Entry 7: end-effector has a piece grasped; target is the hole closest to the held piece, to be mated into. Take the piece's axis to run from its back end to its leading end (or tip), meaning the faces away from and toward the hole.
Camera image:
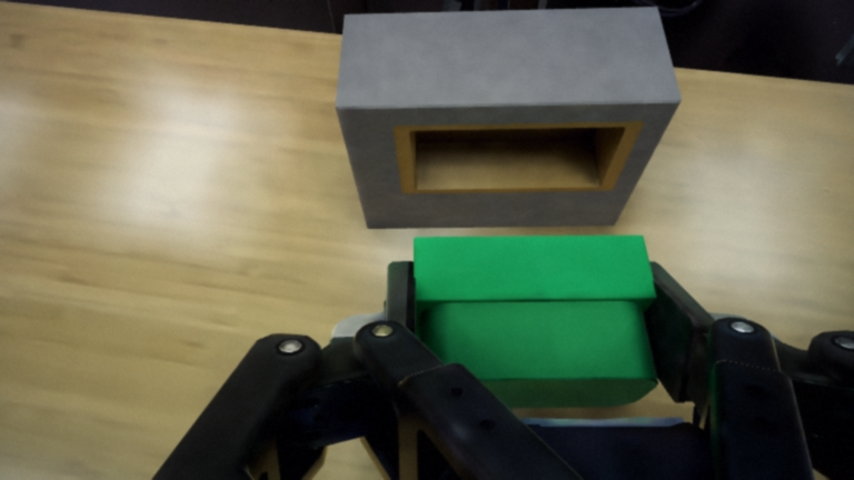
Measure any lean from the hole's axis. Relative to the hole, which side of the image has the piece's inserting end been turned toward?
Left
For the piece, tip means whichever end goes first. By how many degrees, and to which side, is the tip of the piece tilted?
2° to the left
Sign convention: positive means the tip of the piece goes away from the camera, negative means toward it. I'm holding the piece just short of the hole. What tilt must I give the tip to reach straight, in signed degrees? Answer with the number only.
-2
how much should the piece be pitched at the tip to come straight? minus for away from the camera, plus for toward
+2°
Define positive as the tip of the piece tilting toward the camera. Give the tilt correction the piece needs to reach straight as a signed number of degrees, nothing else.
2
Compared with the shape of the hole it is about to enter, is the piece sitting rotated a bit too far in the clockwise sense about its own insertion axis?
Yes
